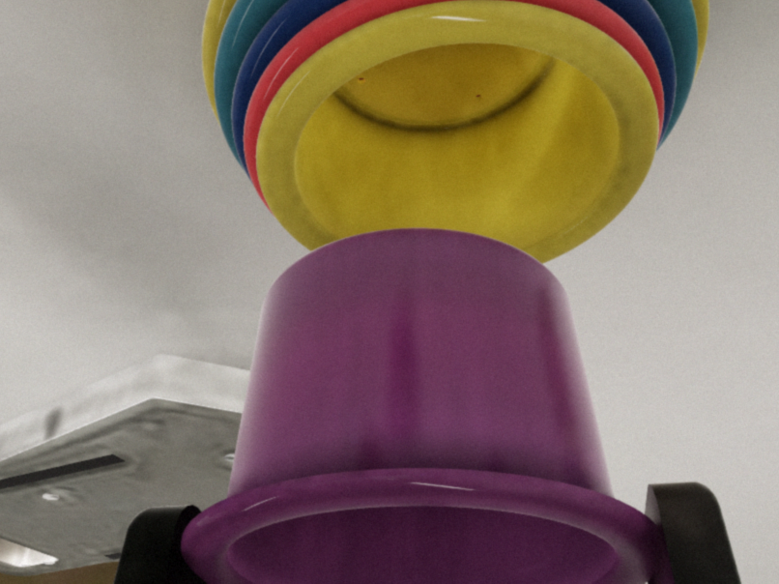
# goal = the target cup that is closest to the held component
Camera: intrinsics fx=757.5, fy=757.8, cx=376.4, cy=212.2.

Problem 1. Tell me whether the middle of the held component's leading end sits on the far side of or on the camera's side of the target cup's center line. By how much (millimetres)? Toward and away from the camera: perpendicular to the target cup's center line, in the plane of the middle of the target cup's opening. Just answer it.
Far side, 9.6 mm
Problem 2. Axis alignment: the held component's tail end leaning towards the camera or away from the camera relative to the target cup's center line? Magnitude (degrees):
Towards, 1.4°
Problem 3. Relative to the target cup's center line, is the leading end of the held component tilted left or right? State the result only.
Right
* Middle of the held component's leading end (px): (414, 312)
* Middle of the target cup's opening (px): (456, 178)
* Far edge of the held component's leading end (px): (425, 381)
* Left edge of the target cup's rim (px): (293, 196)
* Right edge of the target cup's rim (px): (625, 159)
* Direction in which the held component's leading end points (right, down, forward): [0.02, -0.76, 0.65]
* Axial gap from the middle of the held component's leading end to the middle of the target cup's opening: 18.8 mm
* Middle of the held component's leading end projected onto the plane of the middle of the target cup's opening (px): (407, 220)
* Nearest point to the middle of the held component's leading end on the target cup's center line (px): (469, 272)
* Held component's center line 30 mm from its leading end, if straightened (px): (430, 504)
